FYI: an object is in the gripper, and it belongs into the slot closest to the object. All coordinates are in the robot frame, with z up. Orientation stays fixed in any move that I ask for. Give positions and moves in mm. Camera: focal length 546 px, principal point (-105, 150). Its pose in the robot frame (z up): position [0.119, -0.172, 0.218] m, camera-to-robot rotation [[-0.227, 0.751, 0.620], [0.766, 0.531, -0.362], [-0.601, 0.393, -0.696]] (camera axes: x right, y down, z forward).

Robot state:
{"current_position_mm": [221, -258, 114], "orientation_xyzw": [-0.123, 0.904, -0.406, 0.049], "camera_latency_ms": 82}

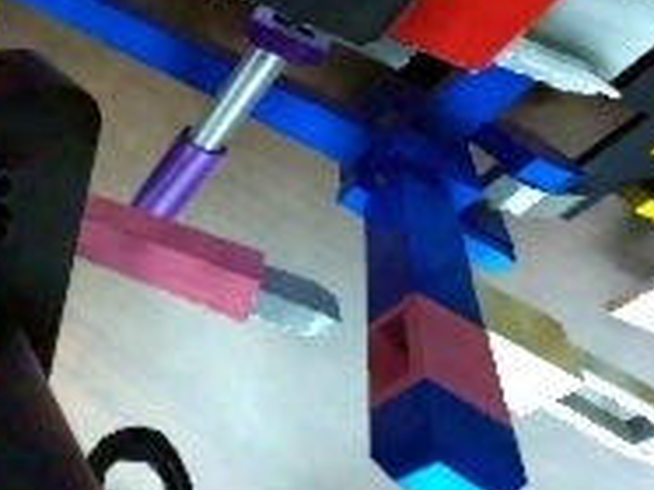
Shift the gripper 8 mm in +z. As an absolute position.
[221, -258, 122]
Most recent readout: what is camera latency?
82 ms
